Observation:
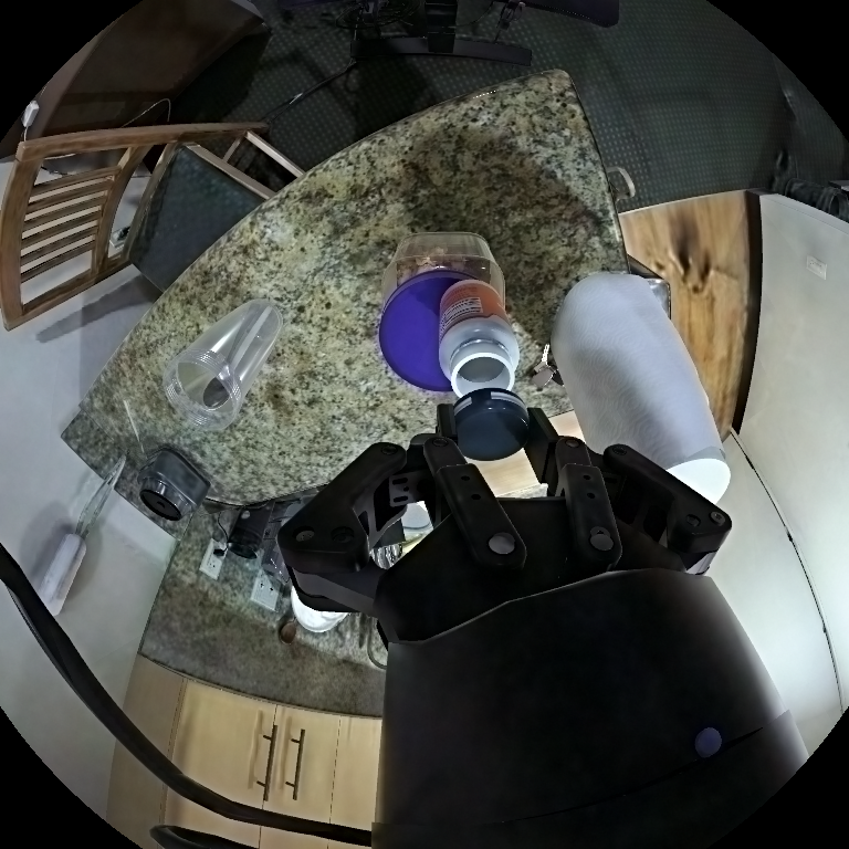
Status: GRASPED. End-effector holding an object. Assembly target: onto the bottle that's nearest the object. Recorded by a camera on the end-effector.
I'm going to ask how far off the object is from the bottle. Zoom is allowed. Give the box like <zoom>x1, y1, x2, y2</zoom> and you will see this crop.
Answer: <zoom>410, 300, 580, 470</zoom>
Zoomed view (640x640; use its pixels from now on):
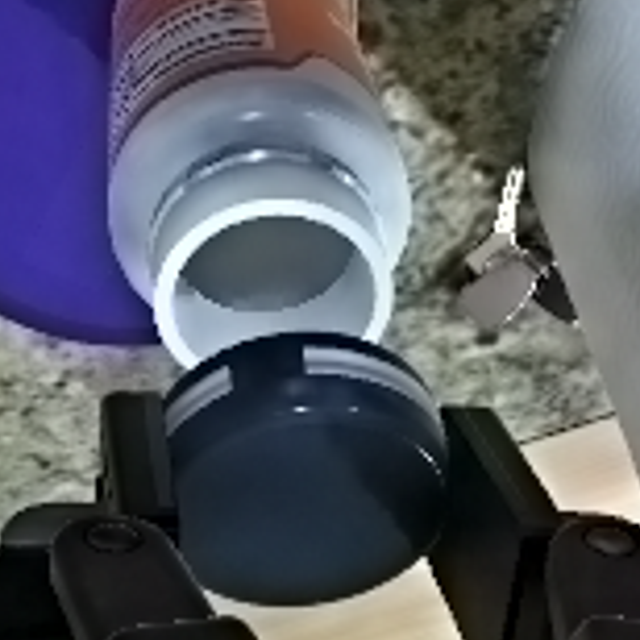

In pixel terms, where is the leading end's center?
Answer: (293,439)

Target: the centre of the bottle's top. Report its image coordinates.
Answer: (274,302)

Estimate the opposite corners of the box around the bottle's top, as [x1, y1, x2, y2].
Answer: [153, 198, 393, 396]

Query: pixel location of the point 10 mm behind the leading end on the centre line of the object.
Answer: (302,496)

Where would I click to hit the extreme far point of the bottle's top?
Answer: (288,395)

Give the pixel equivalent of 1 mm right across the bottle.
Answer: 6.6

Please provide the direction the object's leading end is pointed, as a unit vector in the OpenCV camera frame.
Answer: [0.02, -0.73, 0.68]

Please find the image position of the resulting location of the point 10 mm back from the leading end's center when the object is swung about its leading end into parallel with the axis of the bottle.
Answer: (300,492)

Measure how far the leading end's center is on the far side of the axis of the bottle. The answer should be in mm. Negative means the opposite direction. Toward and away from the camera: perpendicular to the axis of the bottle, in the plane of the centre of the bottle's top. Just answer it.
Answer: 0.0

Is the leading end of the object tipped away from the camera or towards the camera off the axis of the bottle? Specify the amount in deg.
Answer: Towards, 5°

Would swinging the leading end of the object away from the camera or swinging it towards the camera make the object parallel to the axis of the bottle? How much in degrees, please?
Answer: Away, 5°
